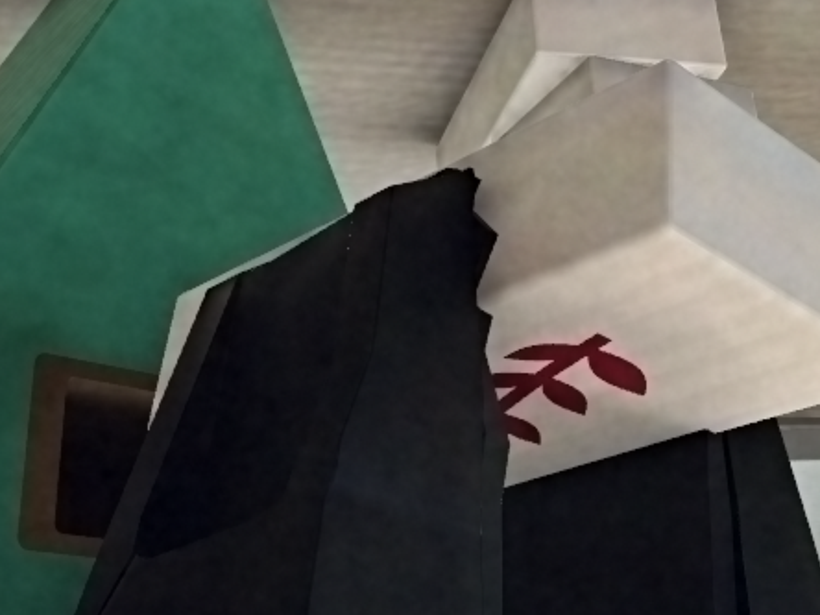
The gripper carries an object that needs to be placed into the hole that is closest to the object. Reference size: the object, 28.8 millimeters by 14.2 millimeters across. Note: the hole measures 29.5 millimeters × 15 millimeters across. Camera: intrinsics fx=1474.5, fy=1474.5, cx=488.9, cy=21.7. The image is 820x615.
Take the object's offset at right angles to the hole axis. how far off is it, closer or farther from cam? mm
farther, 2.0 mm
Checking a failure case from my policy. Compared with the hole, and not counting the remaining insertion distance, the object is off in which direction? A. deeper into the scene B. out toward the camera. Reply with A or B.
A
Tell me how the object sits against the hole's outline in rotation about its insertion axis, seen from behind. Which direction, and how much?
Clockwise, 10 degrees
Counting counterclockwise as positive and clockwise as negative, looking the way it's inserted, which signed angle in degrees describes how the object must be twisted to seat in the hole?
10°
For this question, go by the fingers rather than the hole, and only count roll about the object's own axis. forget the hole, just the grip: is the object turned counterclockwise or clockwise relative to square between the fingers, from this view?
clockwise
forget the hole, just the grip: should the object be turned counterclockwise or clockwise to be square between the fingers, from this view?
counterclockwise
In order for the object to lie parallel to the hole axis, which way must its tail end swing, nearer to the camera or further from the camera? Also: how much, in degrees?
0°
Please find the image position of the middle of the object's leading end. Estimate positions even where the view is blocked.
(283, 413)
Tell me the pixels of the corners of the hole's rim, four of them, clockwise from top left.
(67, 375), (308, 420), (309, 562), (53, 533)
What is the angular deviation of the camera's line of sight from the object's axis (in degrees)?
40°
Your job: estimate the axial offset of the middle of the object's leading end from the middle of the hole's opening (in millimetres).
14.1 mm
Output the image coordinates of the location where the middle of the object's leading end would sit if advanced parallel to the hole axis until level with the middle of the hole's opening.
(200, 448)
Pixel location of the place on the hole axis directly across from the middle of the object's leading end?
(274, 437)
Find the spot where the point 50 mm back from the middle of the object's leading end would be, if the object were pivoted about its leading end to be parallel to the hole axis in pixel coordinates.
(674, 245)
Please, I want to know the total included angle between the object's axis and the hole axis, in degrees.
2°
